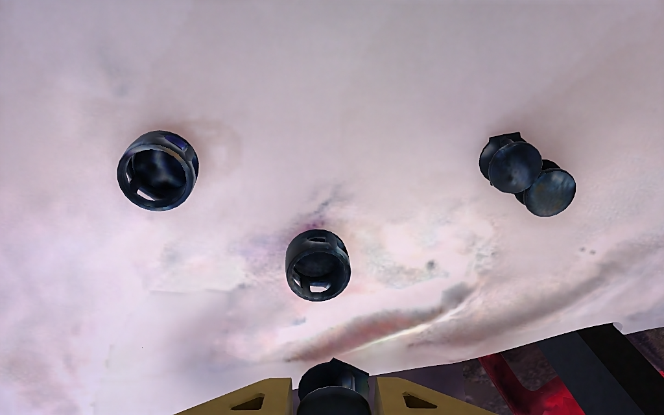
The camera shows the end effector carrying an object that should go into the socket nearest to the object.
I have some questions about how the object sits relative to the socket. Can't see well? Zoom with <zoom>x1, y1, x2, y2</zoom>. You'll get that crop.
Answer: <zoom>200, 135, 480, 415</zoom>
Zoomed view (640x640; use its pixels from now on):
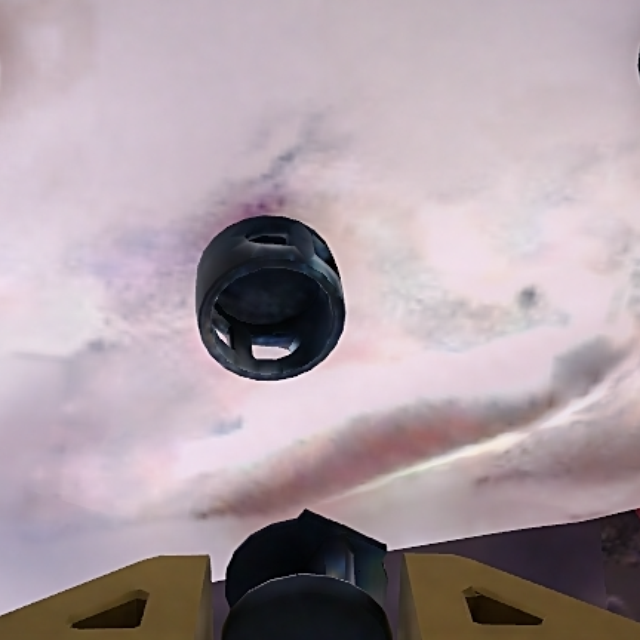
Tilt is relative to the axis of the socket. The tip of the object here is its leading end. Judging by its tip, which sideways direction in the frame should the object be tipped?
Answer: Left
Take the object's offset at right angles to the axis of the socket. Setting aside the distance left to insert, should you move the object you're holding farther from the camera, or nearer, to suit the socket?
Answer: Nearer
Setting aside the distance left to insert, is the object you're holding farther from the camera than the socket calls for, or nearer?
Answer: Farther
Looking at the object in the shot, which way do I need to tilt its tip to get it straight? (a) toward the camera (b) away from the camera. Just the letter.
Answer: a
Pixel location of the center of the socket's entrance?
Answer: x=272, y=322
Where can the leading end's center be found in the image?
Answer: x=306, y=579
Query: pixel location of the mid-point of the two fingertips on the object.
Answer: x=305, y=593
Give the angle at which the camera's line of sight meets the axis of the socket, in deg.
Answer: 33.5
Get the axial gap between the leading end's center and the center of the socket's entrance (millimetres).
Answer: 35.4
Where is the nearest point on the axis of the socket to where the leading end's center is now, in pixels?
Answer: x=305, y=564
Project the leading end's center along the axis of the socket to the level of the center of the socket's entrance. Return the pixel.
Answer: x=273, y=335
